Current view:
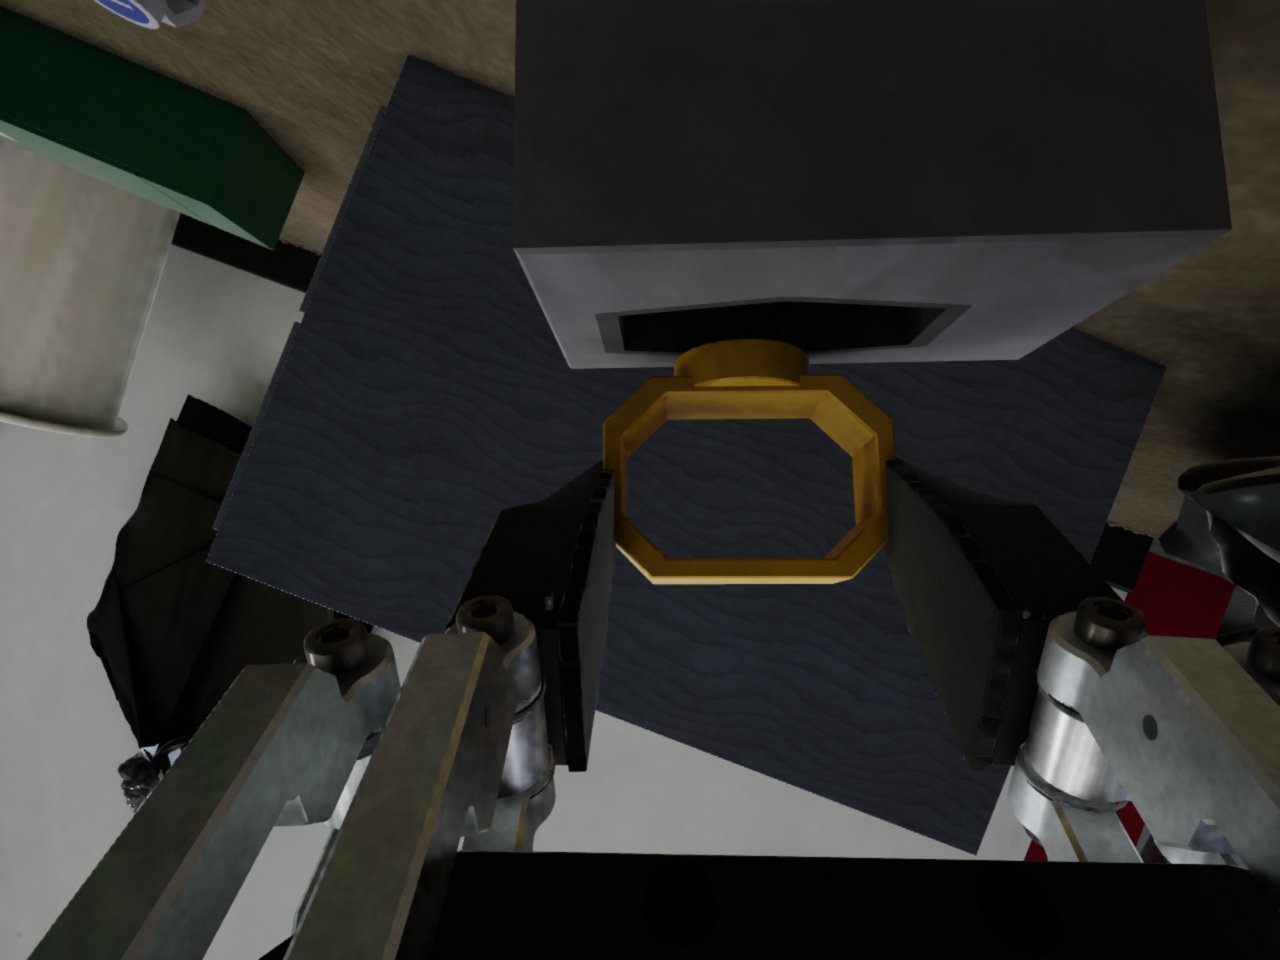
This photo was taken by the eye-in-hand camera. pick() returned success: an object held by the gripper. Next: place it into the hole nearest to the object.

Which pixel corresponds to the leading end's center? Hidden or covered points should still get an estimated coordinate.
[740, 363]
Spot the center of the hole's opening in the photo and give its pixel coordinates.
[772, 331]
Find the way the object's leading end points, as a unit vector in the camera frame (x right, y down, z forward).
[0.00, -0.98, 0.20]
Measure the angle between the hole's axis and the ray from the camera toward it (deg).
72
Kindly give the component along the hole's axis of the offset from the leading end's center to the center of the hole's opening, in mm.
3.2
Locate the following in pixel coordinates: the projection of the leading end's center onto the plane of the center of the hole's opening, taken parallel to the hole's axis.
[740, 346]
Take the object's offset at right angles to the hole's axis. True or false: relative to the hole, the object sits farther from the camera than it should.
True
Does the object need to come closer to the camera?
Yes.
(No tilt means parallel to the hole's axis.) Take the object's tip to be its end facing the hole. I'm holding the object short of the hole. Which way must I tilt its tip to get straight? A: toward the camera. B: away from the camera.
A
